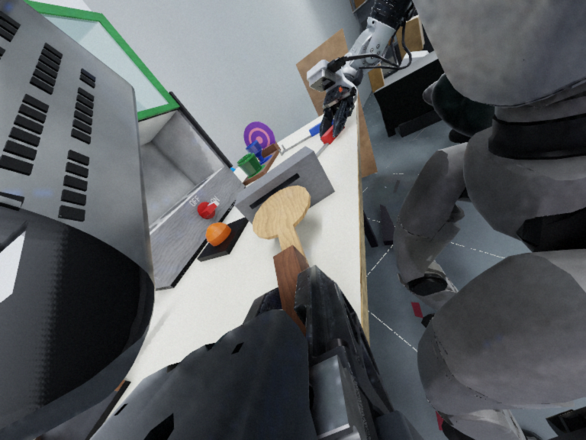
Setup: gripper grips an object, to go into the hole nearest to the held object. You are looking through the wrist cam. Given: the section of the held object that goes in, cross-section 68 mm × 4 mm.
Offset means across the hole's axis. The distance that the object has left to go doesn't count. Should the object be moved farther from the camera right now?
No
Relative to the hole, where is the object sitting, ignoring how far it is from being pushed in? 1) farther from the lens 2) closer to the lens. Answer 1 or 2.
1
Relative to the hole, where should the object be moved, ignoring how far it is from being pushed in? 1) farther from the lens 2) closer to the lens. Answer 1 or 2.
2
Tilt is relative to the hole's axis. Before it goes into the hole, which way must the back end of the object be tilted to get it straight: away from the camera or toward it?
The back end must be tilted 7° toward the camera.
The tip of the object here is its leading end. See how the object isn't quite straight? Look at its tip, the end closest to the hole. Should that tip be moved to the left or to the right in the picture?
Right
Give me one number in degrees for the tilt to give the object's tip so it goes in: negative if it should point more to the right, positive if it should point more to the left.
-2°
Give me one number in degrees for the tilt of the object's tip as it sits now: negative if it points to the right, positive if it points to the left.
+2°
